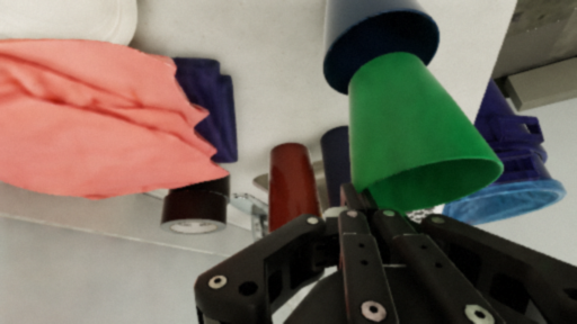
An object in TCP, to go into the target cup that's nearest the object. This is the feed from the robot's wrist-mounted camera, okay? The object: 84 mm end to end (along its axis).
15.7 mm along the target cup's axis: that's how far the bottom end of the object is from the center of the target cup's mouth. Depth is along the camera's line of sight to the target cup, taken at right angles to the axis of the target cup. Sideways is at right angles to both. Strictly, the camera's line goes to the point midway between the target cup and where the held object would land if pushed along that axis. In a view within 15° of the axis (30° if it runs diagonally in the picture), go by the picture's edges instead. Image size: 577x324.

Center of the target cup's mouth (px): [378, 60]
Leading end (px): [384, 81]
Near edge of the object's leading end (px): [376, 56]
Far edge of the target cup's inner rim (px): [388, 91]
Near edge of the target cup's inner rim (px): [366, 18]
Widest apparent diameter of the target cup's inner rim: 119 px
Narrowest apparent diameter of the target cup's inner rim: 74 px
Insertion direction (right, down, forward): [-0.07, -0.89, 0.45]
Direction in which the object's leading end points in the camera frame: [-0.10, -0.88, 0.47]
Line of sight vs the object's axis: 51°
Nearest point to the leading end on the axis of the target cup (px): [383, 77]
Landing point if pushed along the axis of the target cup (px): [379, 65]
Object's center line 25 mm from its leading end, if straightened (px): [392, 110]

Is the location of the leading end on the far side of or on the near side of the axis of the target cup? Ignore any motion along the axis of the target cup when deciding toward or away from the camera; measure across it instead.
Far side

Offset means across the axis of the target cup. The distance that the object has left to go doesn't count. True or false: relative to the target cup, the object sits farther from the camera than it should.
True
